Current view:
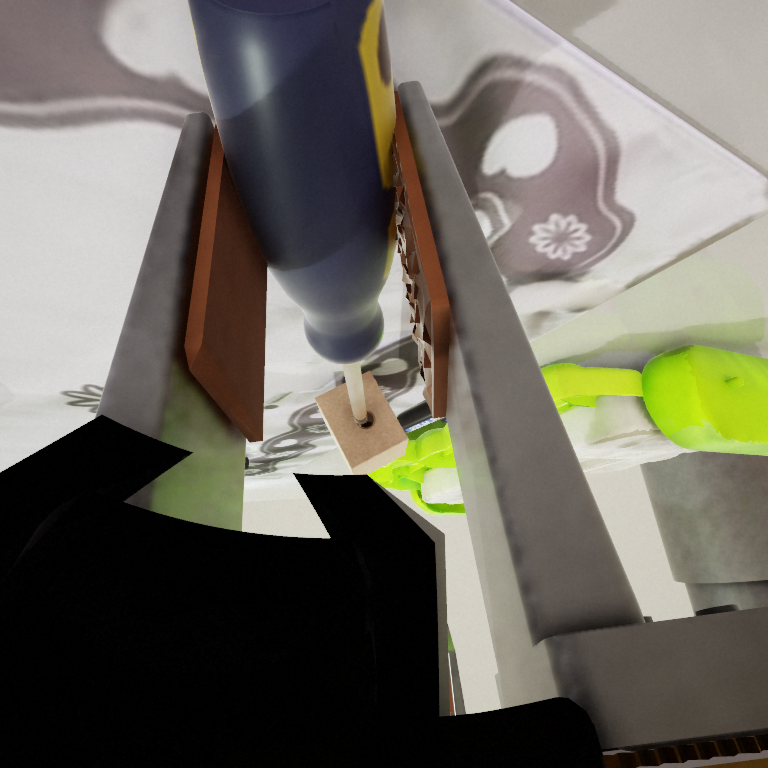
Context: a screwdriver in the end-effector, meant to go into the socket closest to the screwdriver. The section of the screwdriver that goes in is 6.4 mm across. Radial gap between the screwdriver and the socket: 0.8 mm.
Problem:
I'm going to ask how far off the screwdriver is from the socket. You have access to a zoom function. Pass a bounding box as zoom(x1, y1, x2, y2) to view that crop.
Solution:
zoom(330, 390, 430, 490)
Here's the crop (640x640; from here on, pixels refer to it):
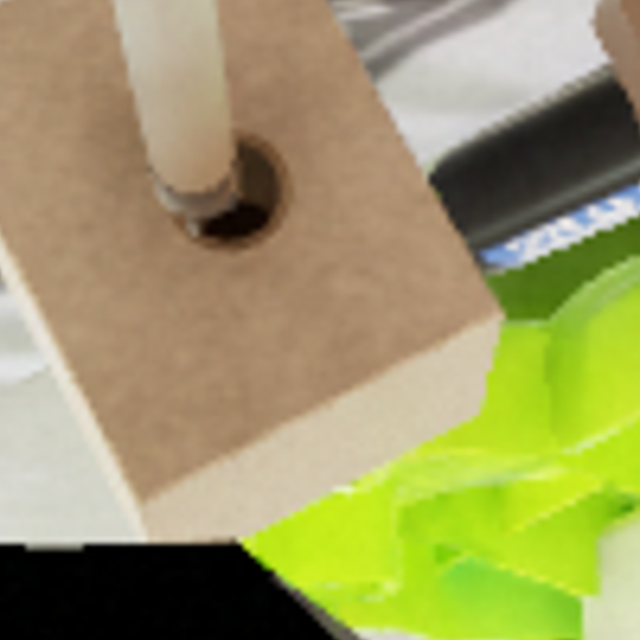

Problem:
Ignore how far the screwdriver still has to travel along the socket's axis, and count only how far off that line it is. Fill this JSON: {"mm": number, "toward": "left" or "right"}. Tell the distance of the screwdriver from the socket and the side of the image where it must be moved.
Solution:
{"mm": 2.0, "toward": "right"}

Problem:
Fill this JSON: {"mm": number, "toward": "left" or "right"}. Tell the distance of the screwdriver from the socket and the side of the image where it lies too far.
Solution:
{"mm": 2.0, "toward": "left"}

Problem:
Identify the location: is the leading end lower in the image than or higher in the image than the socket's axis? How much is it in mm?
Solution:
1.9 mm lower

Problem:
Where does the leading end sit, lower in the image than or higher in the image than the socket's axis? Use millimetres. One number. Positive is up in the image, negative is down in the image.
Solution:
-1.9
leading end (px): [202, 212]
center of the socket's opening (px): [229, 190]
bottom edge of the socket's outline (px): [228, 241]
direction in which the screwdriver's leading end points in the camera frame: [0.00, 0.33, 0.95]
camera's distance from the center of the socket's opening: 25.2 cm
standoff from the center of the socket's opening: 0.7 mm
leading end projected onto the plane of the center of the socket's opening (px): [202, 215]
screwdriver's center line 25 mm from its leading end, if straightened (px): [190, 122]
